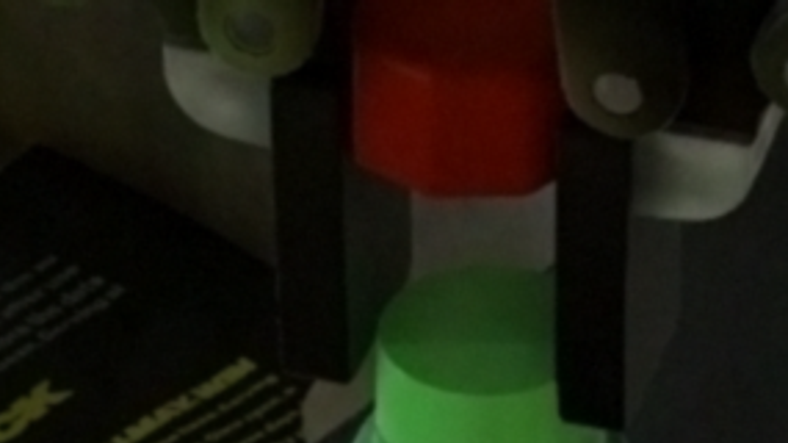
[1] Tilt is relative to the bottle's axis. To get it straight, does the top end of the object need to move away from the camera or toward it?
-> Toward

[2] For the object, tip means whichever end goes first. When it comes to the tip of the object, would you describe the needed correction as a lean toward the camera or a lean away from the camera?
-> Away

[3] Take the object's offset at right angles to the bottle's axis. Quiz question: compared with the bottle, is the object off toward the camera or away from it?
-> Away from it

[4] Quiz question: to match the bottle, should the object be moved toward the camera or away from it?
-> Toward it

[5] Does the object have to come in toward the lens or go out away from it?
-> in

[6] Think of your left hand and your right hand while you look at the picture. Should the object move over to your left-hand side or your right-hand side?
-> It should move over to the right-hand side.

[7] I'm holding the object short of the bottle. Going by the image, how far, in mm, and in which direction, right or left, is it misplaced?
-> 1.3 mm, left

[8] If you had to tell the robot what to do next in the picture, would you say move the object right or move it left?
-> I'd say move it right.

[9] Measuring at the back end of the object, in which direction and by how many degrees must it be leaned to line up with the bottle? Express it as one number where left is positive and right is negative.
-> +1.7°
